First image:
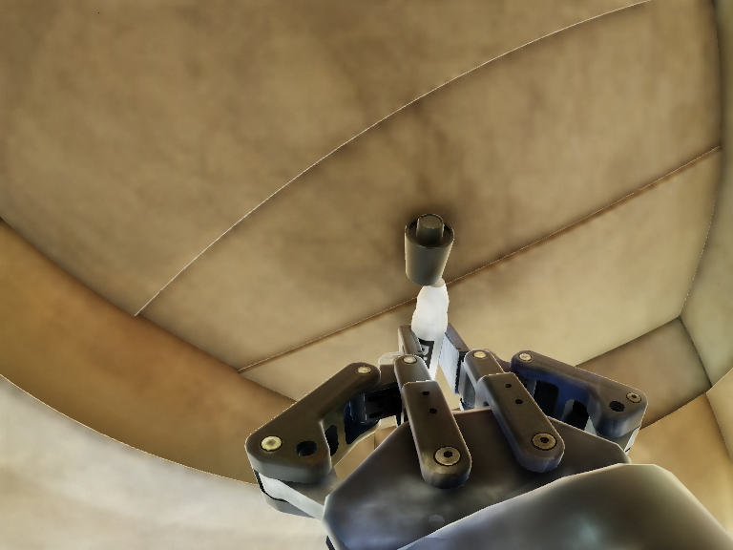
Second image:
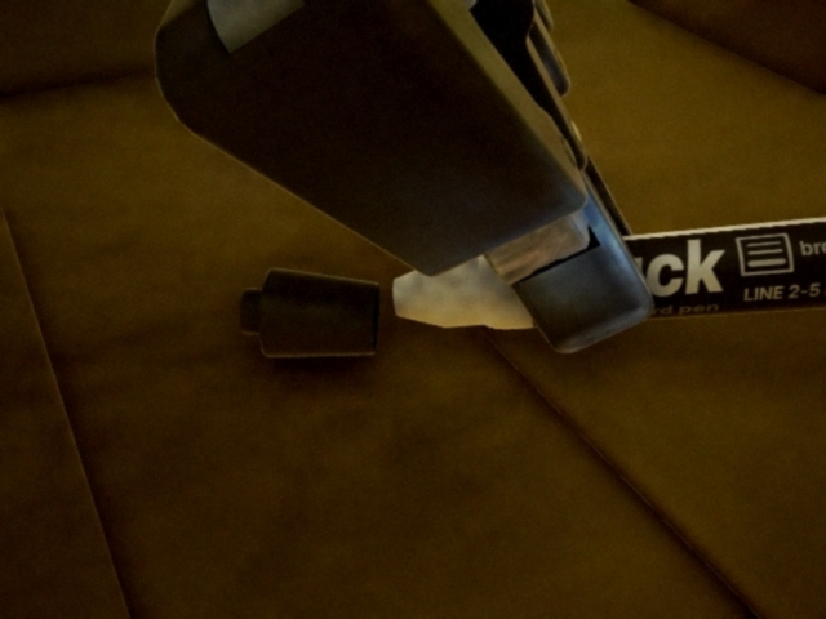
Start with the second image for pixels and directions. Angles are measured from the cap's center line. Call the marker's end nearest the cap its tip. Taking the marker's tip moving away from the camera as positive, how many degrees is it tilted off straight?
7°
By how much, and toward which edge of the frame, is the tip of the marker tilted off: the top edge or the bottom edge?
8° toward the bottom edge
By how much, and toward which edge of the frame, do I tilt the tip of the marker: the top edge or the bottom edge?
8° toward the top edge
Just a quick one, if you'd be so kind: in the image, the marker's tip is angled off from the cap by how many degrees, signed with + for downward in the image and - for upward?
+8°
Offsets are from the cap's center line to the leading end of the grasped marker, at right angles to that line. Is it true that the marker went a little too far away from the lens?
Yes
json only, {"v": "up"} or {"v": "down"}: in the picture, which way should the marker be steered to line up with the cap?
{"v": "down"}
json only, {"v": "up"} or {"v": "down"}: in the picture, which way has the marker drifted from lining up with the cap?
{"v": "up"}
